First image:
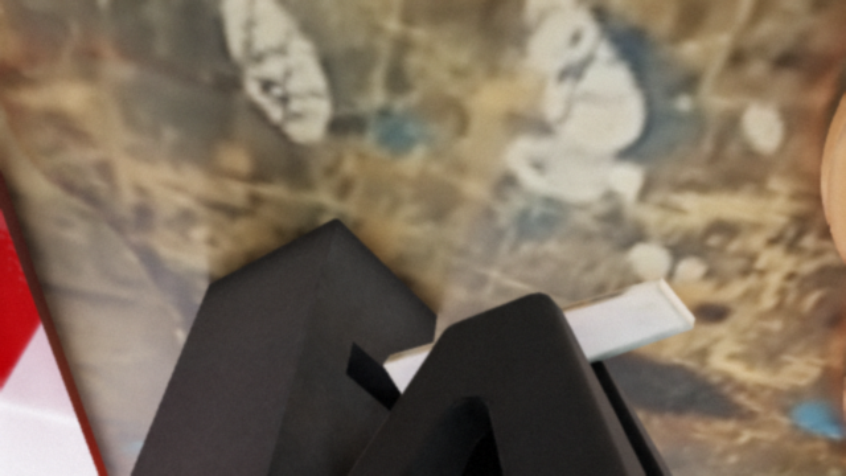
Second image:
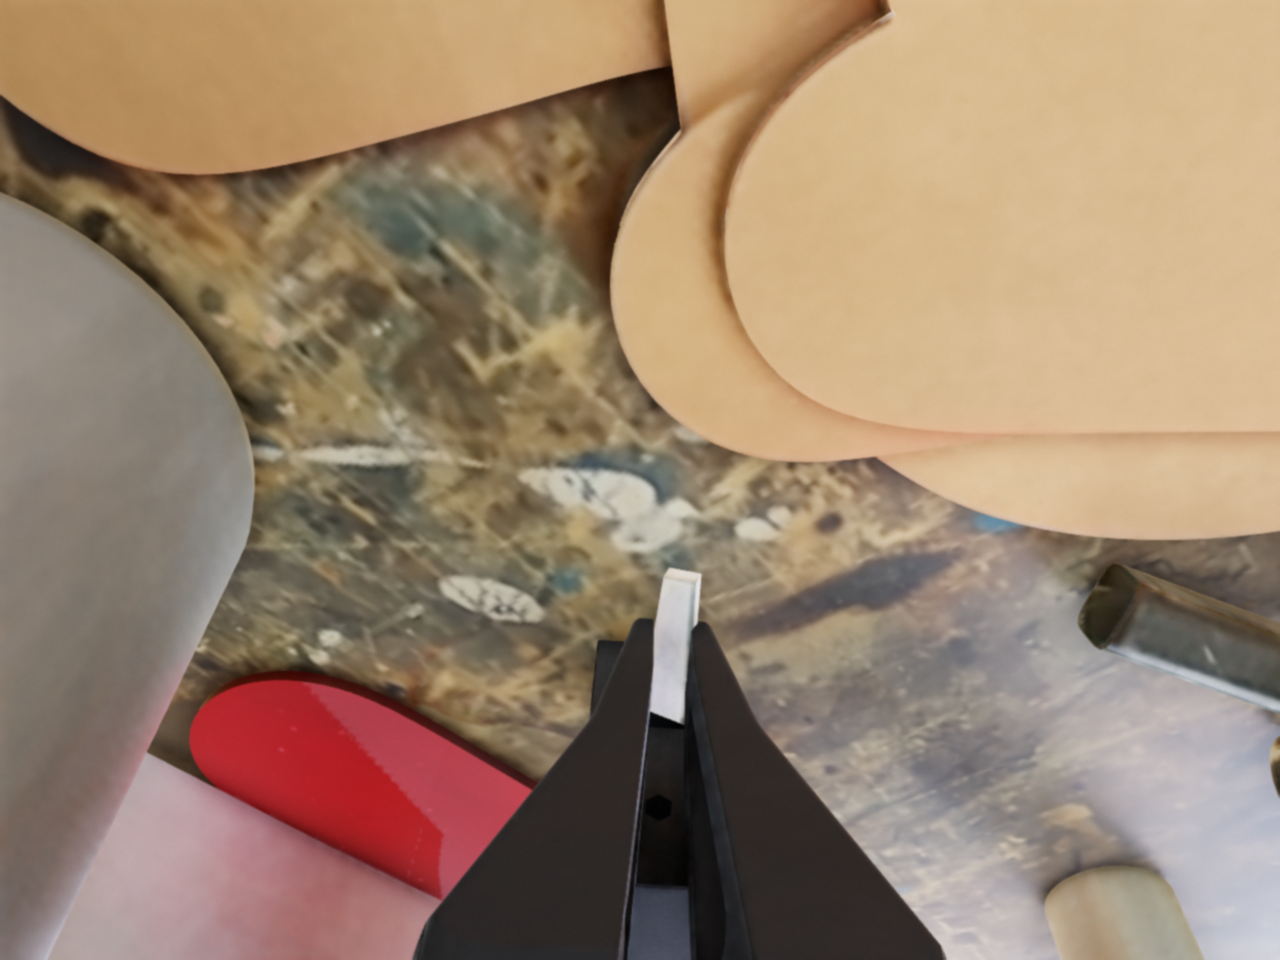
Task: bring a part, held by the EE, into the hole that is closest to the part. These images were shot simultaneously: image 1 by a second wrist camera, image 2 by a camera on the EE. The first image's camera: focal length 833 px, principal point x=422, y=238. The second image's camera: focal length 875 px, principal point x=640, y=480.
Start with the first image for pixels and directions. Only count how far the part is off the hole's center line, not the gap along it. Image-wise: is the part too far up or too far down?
Too far down
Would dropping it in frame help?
No
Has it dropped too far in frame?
Yes
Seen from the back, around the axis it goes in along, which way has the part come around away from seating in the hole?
Clockwise
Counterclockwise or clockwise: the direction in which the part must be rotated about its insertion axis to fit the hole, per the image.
counterclockwise
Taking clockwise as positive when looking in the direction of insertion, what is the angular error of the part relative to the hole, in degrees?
23°
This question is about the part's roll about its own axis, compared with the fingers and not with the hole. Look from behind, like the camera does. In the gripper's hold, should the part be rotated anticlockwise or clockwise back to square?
It should be rotated anticlockwise by 23 degrees.
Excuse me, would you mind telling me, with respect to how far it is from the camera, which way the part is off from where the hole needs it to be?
Too near the camera
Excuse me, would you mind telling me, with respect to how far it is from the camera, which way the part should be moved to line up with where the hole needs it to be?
Farther from the camera
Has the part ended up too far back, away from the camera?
No
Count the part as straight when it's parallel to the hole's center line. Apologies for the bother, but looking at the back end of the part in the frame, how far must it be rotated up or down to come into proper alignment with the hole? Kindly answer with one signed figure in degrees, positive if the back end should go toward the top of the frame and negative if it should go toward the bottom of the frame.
+2°
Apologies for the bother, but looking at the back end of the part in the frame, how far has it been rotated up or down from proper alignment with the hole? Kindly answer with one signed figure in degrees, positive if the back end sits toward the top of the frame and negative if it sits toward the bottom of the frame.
-2°
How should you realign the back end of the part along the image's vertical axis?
Tilt it up
